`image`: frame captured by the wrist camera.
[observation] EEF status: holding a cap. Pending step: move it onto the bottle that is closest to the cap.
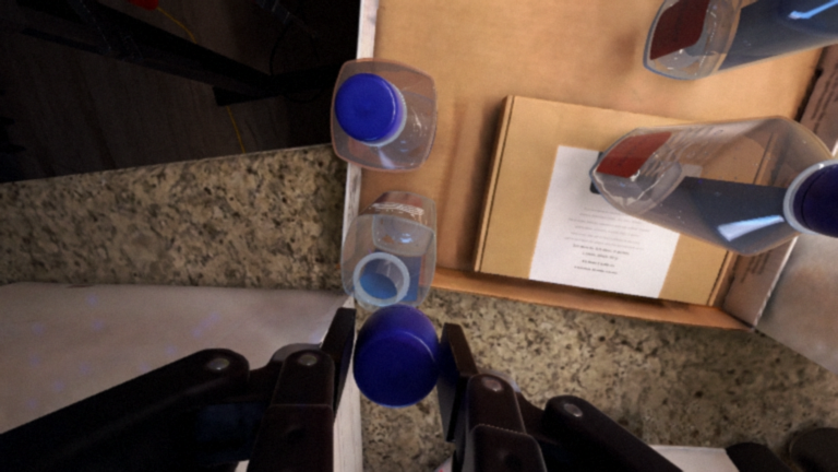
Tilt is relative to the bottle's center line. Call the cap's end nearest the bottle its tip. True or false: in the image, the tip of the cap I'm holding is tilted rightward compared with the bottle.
False
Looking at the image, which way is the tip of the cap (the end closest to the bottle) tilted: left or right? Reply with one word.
left
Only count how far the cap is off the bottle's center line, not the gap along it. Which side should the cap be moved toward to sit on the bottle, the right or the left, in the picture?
left
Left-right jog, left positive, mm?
15.8 mm
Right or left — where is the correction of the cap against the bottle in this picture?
Left
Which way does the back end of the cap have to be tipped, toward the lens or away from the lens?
Away from the lens
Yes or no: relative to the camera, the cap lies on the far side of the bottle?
No
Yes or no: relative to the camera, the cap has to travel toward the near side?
No
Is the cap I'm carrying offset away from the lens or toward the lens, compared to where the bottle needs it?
It's offset toward the lens.
